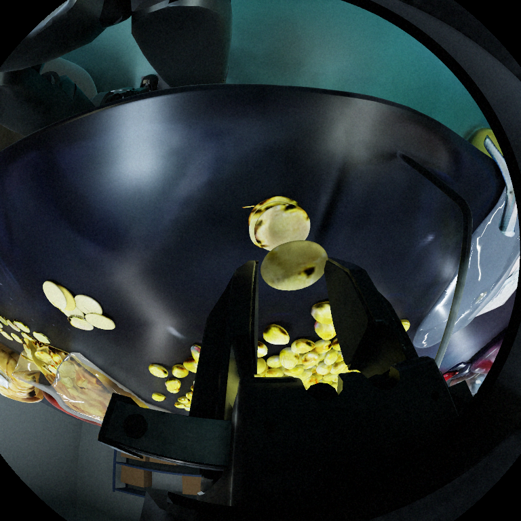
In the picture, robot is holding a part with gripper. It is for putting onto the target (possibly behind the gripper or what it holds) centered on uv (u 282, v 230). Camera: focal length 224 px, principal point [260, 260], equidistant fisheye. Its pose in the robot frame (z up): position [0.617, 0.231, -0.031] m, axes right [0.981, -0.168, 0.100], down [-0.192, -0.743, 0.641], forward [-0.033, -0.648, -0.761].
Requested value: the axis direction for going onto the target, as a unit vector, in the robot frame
[0.00, 0.00, -1.00]
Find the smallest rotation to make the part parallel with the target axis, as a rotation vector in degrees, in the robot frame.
[-4, 1, 0]
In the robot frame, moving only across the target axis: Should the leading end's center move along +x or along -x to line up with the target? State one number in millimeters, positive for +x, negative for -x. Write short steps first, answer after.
Move right ≈ -0.1 mm, along [0.99, 0.16, 0.00]
Move farther from the camera ≈ -0.4 mm, along [0.16, -0.99, 0.00]
x: -0.1 × 0.99 + -0.4 × 0.16 = -0.2 mm
So: -0.2
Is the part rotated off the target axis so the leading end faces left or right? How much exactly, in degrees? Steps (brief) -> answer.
Leading end at [294, 264]
10 mm back along its center line: [298, 280]
If it were straight, that would be at [298, 279]
The difference has a component of 0.6 px left
At about 2.21 px/mm, that's 0.6 / 2.21 = 0.3 mm
Its rear end leans asin(0.3 / 10) = 2° that way, so its leading end points right
So: Right, 2 degrees
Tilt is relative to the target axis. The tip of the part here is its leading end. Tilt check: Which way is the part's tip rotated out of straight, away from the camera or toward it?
The tip is rotated 4° toward the camera.
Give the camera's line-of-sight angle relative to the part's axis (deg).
47 degrees
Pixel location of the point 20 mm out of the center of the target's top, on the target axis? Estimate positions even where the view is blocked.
[289, 251]
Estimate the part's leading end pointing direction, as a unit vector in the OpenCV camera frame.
[-0.10, -0.70, 0.71]
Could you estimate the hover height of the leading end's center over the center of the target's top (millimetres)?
30.1 mm
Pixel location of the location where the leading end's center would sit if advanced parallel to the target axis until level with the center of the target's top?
[283, 231]
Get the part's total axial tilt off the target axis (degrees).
4 degrees
